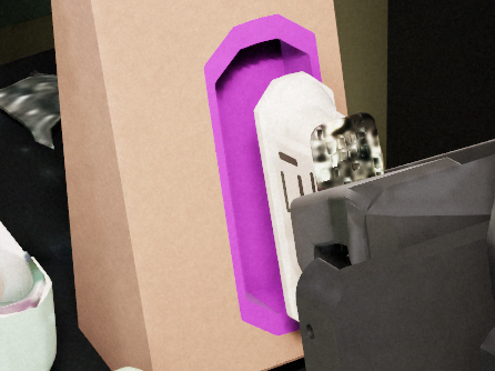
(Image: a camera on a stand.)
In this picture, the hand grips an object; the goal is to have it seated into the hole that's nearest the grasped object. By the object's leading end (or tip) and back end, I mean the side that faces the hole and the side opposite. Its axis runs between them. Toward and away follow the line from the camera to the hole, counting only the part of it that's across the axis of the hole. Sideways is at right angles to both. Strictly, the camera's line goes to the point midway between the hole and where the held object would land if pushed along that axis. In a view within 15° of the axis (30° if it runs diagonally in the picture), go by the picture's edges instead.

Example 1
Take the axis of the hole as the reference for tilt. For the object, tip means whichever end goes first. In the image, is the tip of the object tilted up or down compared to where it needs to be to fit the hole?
down
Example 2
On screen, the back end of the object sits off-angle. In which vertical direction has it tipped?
Up
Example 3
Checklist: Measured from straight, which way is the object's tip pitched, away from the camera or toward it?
The tip is pitched 3° away from the camera.
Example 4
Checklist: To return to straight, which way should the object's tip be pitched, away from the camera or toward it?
The tip should be pitched 3° toward the camera.
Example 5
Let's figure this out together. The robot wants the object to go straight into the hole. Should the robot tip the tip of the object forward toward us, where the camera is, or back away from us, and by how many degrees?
Forward toward us, 3 degrees.
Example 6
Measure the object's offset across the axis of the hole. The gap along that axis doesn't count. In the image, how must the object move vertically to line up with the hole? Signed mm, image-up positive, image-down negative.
+1.0 mm
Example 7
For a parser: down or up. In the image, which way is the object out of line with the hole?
down
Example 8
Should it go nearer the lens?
Yes
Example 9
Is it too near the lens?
No
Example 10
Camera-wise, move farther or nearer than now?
Nearer
